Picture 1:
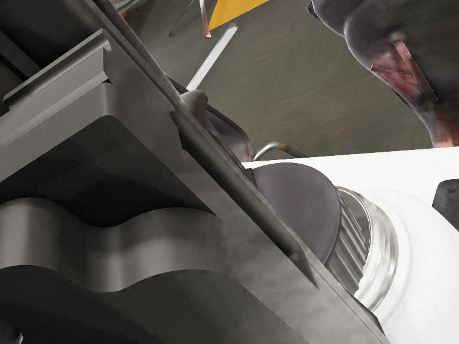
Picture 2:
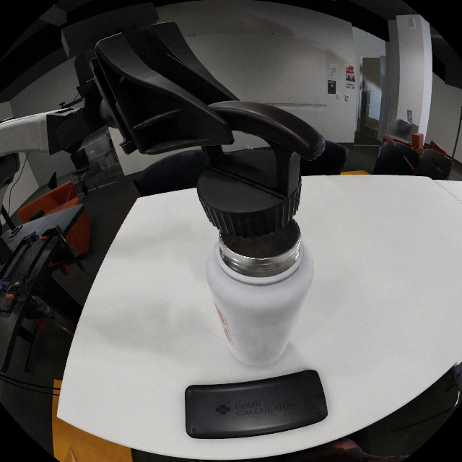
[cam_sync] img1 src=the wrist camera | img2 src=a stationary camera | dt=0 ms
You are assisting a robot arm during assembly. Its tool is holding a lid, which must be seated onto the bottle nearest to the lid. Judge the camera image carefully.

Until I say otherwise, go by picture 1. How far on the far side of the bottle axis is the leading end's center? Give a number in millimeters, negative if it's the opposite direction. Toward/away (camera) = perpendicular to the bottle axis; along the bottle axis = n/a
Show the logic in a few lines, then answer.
Picture 1: leading end at [277, 271], bottle at [308, 248]
Picture 2: leading end at [251, 199], bottle at [259, 229]
Let g be the gap along the axis, d the offset away from picture 1's camera, and s the offset downward in picture 1
s ≈ 13.9 mm
In picture 1 it looks 4.4 mm out along the axis: 0.7 g + 0.72 d - 0.03 s = 4.4
In picture 2 it looks -5.3 mm across the axis (right is positive): 0.98 d + 0.17 s = -5.3
Solving: g = 14.9 mm, d = -7.8 mm
Answer: -7.8

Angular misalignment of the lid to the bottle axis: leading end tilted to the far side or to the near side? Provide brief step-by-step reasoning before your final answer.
If it were straight, the lid would be seen about 46° from end-on
It's seen about 44° from end-on
Its tail end leans 46 - 44 = 2° to the near side, so its leading end points to the far side
Answer: Far side

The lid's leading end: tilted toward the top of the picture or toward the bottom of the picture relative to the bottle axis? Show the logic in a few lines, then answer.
Leading end at [277, 271]
10 mm back along its center line: [264, 256]
If it were straight, that would be at [259, 261]
The difference has a component of 6.1 px toward the top of the picture
At about 2.83 px/mm, that's 6.1 / 2.83 = 2.2 mm
Its tail end leans asin(2.2 / 10) = 13° that way, so its leading end points toward the bottom of the picture
Answer: Down

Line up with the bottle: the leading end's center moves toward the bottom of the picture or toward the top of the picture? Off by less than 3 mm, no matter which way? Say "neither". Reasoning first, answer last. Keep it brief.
Leading end at [277, 271], bottle at [308, 248]
Gap along the axis ≈ 15.0 mm
Pushed straight on, it lands at [301, 286]
Its miss has a component of 35.8 px toward the bottom of the picture
Scale that way ≈ 2.58 px/mm
Offset = 35.8 / 2.58 = 13.9 mm
Answer: Up
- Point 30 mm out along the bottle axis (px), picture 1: [259, 214]
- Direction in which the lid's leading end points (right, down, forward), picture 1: [0.52, 0.64, 0.56]
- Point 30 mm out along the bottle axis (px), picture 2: [258, 190]
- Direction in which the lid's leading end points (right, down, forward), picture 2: [0.19, 0.62, 0.76]
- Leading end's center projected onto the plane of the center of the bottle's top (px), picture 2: [252, 216]
